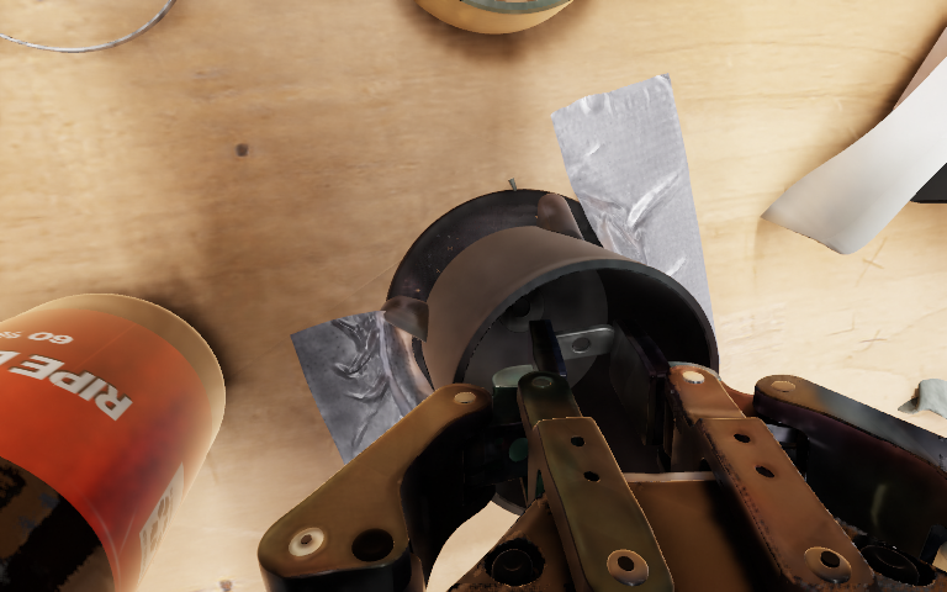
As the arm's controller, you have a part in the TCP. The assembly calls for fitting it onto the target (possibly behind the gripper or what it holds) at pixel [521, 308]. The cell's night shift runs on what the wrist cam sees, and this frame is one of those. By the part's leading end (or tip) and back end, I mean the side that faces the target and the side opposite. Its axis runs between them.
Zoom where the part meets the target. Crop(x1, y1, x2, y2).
crop(450, 240, 660, 450)
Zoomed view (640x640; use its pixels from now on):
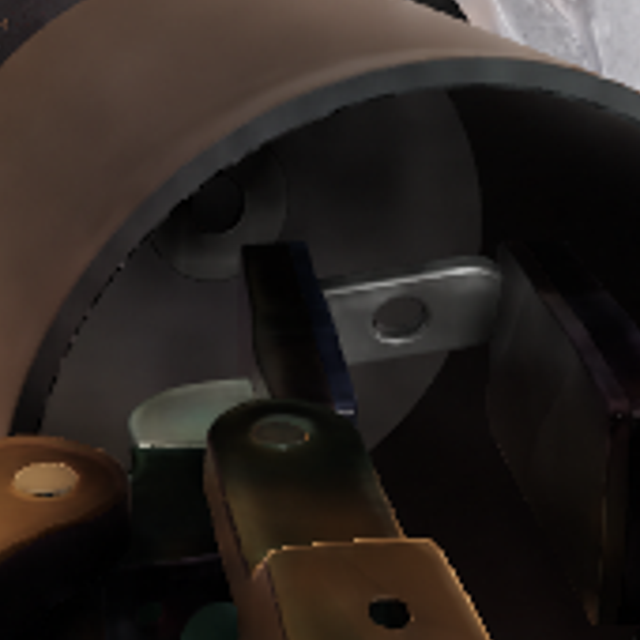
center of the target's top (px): (219, 206)
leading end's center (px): (395, 304)
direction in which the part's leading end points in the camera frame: [0.00, -0.47, 0.88]
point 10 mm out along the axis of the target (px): (244, 228)
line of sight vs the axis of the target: 23°
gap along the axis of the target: 33.8 mm
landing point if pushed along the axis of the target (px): (288, 217)

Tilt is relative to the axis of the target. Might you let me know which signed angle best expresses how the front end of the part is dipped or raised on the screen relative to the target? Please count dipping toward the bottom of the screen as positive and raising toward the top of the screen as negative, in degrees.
-14°

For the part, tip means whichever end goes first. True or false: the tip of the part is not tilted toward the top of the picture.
False

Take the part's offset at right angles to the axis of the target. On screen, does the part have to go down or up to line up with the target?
Up

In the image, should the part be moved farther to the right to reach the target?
No

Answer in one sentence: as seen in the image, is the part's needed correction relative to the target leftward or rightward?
Its needed correction is leftward.

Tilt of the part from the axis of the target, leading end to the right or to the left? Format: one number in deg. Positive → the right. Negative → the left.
12

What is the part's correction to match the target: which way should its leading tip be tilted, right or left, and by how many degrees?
Left, 12 degrees
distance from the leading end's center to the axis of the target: 9.3 mm
